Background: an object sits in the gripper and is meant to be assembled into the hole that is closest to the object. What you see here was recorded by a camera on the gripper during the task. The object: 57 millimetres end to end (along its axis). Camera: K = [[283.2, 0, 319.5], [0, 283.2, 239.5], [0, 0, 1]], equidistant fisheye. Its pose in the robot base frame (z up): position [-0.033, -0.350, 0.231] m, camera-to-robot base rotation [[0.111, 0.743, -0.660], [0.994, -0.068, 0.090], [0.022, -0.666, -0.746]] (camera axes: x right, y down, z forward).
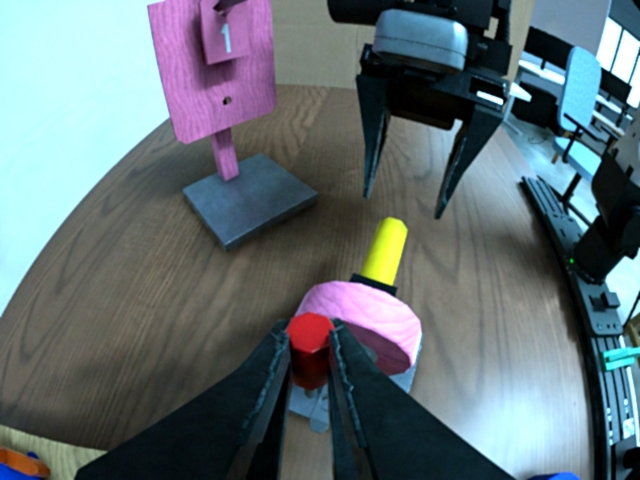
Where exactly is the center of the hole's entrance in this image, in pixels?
(328, 402)

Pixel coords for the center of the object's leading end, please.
(310, 396)

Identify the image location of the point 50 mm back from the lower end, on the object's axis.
(310, 342)

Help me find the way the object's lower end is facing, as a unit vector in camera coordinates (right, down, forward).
[-0.03, 0.79, 0.61]

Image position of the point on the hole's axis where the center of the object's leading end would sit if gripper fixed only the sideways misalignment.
(329, 400)

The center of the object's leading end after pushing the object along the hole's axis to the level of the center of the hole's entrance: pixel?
(310, 399)

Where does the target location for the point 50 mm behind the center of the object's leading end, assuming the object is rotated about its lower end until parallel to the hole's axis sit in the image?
(308, 369)

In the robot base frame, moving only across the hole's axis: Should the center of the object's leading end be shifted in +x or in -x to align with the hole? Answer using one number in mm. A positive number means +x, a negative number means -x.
2.5

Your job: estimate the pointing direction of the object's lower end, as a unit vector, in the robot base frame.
[0.18, -0.03, -0.98]

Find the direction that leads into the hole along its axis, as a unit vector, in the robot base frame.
[0.00, 0.00, -1.00]

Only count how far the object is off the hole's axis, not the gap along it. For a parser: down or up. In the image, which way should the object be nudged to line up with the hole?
down

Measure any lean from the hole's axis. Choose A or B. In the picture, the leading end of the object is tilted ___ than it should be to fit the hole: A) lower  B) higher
A

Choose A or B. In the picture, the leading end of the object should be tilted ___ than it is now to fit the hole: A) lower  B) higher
B

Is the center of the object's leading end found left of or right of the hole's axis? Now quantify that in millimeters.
left, 8.7 mm

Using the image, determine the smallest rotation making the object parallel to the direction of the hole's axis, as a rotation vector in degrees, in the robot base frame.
[2, 11, 0]
